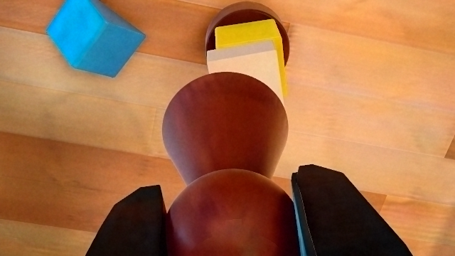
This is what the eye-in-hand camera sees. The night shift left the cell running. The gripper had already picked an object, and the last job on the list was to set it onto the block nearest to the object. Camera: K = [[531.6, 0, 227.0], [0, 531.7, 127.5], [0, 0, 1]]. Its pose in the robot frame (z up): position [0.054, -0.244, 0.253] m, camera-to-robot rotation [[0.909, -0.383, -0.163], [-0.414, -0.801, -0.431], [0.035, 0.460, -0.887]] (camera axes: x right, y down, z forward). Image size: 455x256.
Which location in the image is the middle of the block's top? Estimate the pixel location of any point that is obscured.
(247, 88)
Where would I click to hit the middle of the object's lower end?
(225, 129)
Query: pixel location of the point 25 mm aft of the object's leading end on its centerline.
(228, 170)
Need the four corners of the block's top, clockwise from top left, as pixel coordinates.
(206, 61), (277, 49), (285, 113), (219, 124)
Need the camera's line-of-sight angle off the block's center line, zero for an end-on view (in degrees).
23
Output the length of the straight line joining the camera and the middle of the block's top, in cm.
21.9 cm
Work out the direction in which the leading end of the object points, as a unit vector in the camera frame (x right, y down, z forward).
[-0.04, -0.44, 0.89]
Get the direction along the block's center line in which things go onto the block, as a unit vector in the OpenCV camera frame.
[-0.03, -0.46, 0.89]
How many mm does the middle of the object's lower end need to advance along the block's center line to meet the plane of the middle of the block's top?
53.1 mm
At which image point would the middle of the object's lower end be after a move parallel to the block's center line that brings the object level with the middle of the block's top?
(221, 68)
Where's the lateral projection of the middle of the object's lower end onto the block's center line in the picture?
(258, 153)
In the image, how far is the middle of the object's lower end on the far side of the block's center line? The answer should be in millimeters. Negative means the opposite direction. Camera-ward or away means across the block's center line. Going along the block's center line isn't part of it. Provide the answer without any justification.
-10.0
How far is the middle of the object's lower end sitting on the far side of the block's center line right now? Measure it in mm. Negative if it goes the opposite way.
-10.0
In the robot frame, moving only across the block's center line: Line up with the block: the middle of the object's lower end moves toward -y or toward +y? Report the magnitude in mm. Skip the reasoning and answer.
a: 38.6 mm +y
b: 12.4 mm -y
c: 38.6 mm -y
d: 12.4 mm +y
b
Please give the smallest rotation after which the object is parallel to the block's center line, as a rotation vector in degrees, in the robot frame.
[1, -1, 0]
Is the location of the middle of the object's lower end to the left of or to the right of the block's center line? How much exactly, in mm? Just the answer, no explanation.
9.5 mm left
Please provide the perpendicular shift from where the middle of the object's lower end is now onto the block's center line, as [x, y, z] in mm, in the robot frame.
[6.0, -12.4, 0.0]
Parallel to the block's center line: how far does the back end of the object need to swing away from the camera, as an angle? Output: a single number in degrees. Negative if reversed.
1
